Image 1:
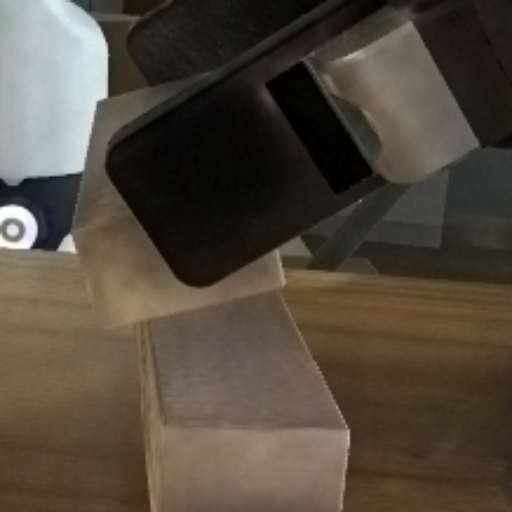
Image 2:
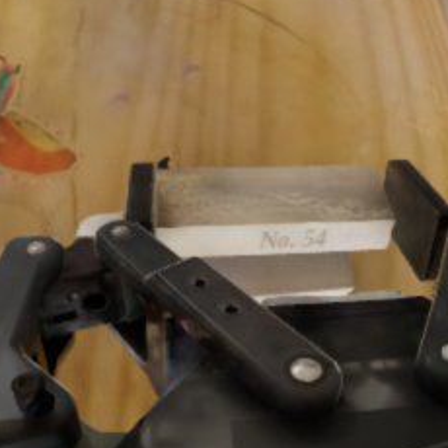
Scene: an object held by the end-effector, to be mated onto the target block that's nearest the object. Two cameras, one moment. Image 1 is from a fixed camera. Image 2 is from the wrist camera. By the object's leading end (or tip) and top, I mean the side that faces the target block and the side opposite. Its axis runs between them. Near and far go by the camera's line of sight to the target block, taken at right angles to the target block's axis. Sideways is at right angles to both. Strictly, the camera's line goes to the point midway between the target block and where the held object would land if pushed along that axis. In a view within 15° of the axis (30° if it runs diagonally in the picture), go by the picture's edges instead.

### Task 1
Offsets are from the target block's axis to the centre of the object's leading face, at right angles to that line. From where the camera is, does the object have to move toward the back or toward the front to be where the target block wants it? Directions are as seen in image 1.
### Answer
front

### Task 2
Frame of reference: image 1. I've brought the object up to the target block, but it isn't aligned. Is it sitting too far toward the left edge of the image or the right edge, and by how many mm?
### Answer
The left edge, 7.4 mm

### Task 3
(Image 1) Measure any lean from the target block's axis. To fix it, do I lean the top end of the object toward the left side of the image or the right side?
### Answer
Right side

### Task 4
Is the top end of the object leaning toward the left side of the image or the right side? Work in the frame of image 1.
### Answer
Left side

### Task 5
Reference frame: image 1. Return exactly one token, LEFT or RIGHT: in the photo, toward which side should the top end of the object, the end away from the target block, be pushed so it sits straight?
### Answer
RIGHT

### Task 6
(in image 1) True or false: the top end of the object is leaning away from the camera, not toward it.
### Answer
False
